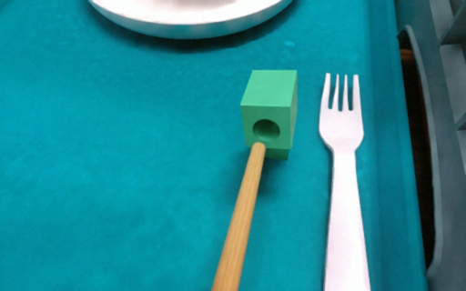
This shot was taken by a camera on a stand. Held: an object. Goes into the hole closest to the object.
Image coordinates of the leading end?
(259, 146)

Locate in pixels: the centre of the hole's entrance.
(266, 130)

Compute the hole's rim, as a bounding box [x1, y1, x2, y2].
[252, 119, 280, 141]

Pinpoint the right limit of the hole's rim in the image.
(279, 133)

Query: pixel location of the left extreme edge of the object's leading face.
(252, 144)

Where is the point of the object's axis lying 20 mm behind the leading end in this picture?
(249, 185)

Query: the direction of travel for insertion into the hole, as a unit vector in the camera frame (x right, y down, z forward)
[0.22, -0.64, 0.74]

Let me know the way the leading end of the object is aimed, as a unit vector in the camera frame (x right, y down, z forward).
[0.20, -0.62, 0.76]

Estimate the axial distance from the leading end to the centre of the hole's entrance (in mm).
12 mm

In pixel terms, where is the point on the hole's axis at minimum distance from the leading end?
(261, 150)

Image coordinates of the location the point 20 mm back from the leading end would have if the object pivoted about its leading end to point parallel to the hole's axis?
(248, 186)

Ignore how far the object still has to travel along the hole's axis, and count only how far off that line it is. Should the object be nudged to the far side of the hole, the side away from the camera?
Yes

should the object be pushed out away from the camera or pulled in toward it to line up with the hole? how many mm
pushed out away from the camera, 2 mm

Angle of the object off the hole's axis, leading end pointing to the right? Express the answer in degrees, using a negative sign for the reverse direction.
-1

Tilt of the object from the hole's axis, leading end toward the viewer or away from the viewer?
Away

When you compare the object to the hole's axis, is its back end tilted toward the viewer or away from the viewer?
Toward
